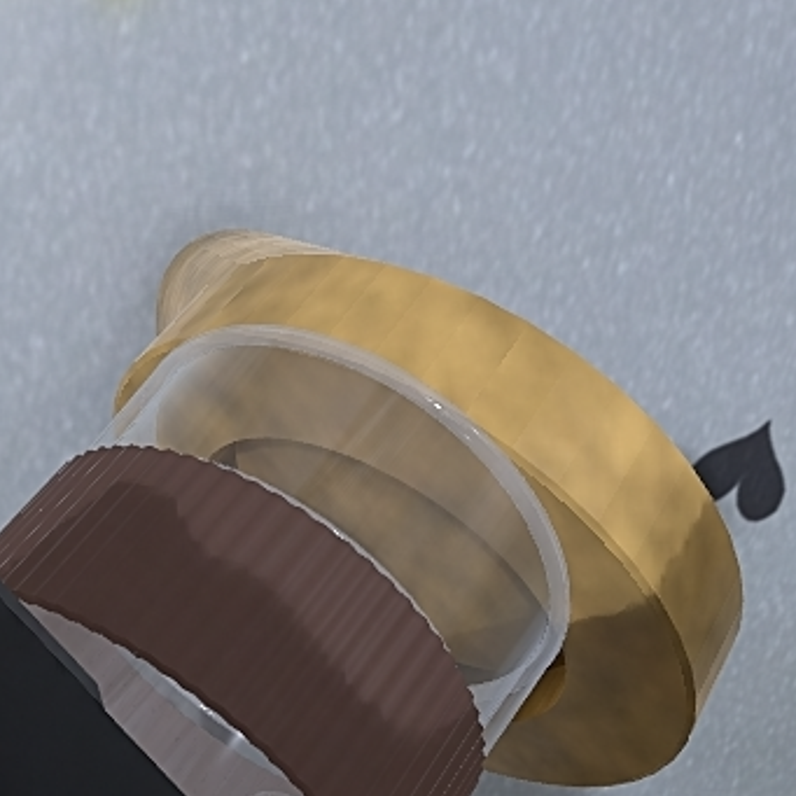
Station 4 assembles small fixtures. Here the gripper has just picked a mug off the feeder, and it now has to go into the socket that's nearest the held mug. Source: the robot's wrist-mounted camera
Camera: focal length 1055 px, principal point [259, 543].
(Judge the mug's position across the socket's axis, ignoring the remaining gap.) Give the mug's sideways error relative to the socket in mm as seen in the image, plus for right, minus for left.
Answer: -10 mm

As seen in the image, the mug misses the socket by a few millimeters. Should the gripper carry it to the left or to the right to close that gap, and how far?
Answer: To the right, 10 mm

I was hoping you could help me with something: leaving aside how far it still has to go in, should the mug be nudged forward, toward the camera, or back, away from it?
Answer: back

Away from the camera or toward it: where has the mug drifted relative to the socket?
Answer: Toward it

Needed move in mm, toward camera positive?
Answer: -27 mm

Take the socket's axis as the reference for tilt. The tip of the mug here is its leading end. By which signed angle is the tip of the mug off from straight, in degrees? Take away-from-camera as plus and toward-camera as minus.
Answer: +7°

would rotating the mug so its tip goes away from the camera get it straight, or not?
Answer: no

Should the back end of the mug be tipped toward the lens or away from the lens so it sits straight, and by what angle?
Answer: Away from the lens, 7°
